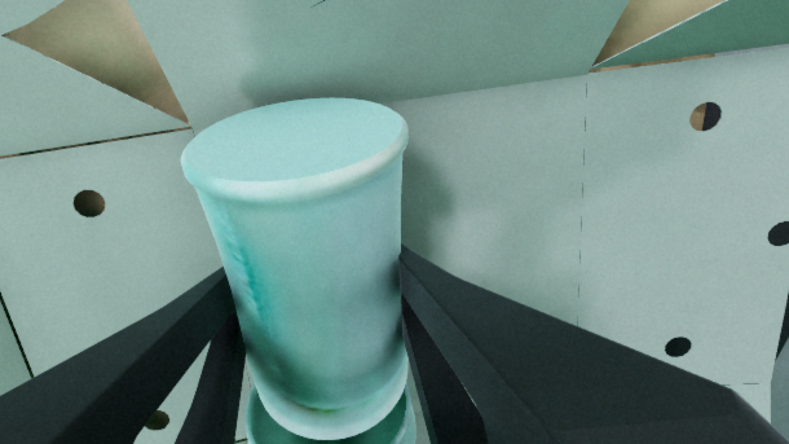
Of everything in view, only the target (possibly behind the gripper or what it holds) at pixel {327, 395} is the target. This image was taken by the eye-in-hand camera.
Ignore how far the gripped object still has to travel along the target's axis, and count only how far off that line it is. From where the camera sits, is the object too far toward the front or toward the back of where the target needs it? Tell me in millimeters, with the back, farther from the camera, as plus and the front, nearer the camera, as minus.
+3 mm

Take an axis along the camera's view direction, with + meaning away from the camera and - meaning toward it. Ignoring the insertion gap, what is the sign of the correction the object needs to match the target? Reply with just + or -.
-

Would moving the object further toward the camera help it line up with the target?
Yes

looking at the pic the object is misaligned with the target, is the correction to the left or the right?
to the left

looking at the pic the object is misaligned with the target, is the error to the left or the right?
to the right

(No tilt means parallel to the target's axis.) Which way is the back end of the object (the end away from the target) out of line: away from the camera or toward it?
Toward it

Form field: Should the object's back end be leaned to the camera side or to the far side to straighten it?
The back end should be leaned 11° to the far side.
